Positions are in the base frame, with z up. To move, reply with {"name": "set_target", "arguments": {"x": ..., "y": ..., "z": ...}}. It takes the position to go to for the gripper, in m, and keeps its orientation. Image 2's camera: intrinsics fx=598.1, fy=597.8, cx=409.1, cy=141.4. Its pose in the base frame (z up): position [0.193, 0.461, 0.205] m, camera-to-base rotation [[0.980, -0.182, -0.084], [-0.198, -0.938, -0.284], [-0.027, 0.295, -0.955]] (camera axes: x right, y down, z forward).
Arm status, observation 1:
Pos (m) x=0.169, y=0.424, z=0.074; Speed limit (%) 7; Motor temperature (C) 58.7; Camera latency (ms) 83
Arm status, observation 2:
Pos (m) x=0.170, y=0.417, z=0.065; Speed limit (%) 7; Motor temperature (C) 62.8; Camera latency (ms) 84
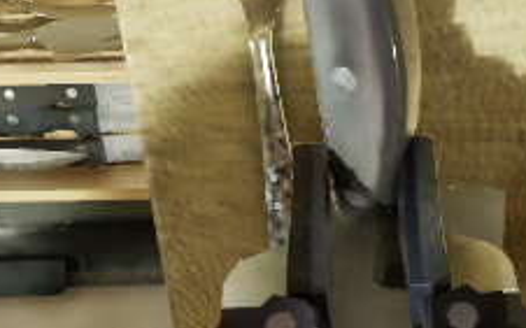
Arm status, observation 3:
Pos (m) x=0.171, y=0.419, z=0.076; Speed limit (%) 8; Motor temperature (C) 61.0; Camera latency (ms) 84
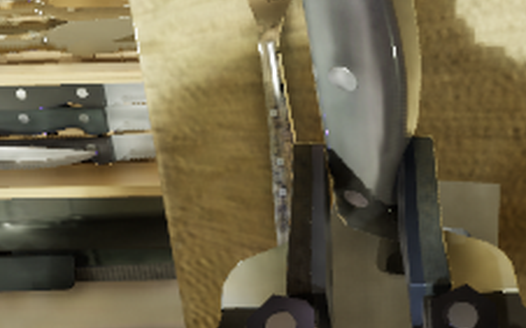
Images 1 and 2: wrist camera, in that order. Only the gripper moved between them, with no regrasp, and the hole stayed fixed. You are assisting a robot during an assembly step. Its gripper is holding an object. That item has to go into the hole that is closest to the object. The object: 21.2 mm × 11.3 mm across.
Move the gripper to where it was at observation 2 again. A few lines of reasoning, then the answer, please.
Now at x=0.171, y=0.419, z=0.076
Move by x=-0.001, y=-0.002, z=-0.011
x: 0.171 - 0.001 = 0.170
y: 0.419 - 0.002 = 0.417
z: 0.076 - 0.011 = 0.065
Answer: {"name": "set_target", "arguments": {"x": 0.170, "y": 0.417, "z": 0.065}}

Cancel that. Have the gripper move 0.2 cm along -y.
{"name": "set_target", "arguments": {"x": 0.171, "y": 0.417, "z": 0.076}}
